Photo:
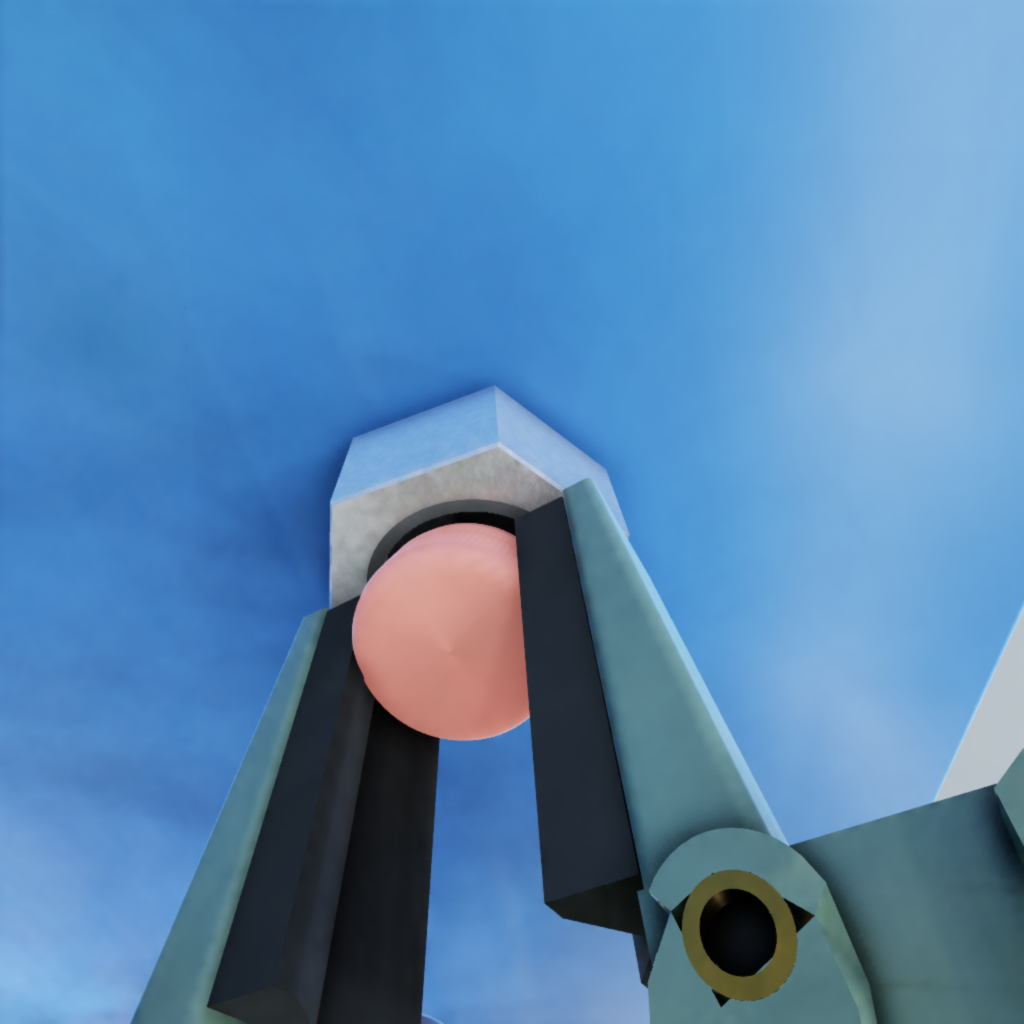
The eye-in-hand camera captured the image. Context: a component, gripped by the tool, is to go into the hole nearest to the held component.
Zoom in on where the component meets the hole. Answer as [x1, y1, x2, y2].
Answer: [320, 410, 690, 780]
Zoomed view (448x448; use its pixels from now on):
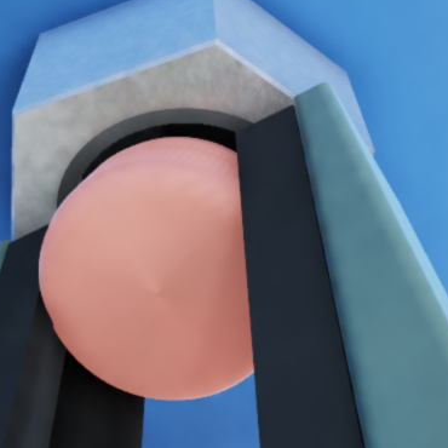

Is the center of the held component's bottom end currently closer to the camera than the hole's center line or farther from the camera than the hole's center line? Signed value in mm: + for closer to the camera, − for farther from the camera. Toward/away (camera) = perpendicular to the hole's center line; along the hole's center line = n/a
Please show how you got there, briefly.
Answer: Leading end at (185, 239), hole at (185, 214)
Gap along the axis ≈ 7.2 mm
Pushed straight in, it lands at (185, 202)
Its miss has a component of 11.8 px closer to the camera
Scale that way ≈ 5.68 px/mm
Offset = 11.8 / 5.68 = 2.1 mm
Answer: 2.1

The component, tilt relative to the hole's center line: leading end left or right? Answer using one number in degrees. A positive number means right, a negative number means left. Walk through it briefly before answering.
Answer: Leading end at (185, 239)
10 mm back along its center line: (167, 274)
If it were straight, that would be at (185, 299)
The difference has a component of 17.1 px left
At about 8.83 px/mm, that's 17.1 / 8.83 = 1.9 mm
Its back end leans asin(1.9 / 10) = 11° that way, so its leading end points right
Answer: 11

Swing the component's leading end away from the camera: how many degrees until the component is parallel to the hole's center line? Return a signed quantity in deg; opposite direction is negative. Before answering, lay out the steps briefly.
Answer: Leading end at (185, 239)
10 mm back along its center line: (167, 274)
If it were straight, that would be at (185, 299)
The difference has a component of 20.8 px closer to the camera
At about 6.22 px/mm, that's 20.8 / 6.22 = 3.3 mm
Its back end leans asin(3.3 / 10) = 19° that way, so its leading end points farther from the camera
Answer: -19
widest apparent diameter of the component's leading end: 219 px
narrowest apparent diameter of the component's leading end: 200 px
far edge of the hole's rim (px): (185, 292)
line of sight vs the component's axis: 25°
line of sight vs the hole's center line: 41°
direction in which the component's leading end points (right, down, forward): [0.13, -0.24, 0.96]
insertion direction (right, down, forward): [-0.05, -0.56, 0.83]
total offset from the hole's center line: 2.1 mm
